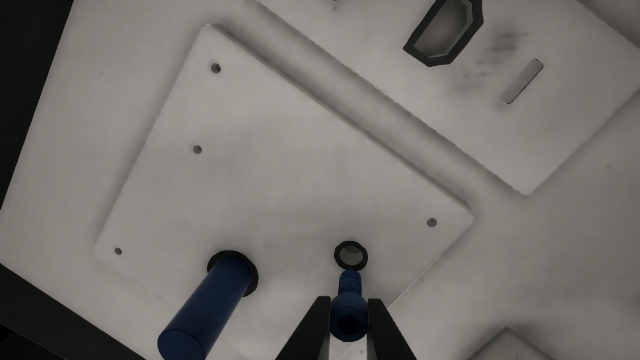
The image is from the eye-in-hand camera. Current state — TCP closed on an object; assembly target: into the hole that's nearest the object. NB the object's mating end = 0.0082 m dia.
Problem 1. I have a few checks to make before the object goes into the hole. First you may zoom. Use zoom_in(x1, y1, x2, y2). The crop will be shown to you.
zoom_in(270, 200, 420, 350)
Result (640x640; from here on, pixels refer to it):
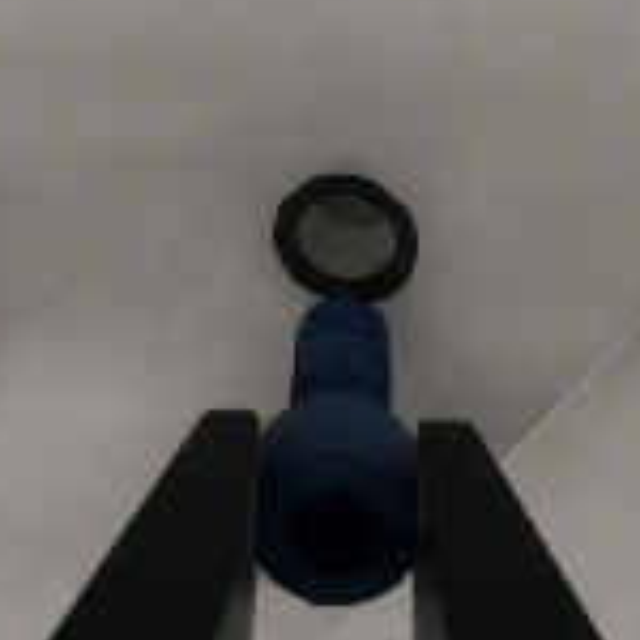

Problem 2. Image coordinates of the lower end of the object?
(343, 335)

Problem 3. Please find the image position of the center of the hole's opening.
(345, 240)

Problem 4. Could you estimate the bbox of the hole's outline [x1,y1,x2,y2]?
[295, 195, 395, 284]

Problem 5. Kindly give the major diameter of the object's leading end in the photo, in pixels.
95 px

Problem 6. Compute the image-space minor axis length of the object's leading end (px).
84 px

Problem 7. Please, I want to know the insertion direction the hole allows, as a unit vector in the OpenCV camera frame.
[0.18, -0.34, 0.93]

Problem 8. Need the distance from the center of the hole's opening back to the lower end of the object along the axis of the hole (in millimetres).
2.6 mm

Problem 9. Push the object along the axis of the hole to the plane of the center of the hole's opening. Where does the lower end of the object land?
(346, 318)

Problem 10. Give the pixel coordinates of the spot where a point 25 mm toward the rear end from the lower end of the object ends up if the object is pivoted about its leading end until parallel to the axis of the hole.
(307, 526)

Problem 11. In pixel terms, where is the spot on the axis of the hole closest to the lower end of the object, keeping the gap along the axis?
(341, 256)

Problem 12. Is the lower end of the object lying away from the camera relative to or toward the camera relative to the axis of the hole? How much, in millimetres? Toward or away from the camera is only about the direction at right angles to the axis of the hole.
Away, 7.7 mm

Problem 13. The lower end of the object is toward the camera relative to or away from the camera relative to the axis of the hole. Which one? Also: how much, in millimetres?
Away, 7.7 mm

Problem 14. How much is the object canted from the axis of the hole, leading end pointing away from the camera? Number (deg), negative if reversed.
6

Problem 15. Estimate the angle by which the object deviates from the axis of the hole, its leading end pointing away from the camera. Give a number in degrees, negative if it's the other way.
6

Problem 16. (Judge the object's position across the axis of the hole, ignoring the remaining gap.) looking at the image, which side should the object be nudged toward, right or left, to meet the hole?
left

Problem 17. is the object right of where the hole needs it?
yes

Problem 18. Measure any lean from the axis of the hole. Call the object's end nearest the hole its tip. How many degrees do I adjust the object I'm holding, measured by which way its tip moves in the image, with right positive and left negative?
4°

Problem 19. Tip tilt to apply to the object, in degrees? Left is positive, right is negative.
-4°

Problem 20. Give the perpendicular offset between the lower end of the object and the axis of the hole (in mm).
7.9 mm
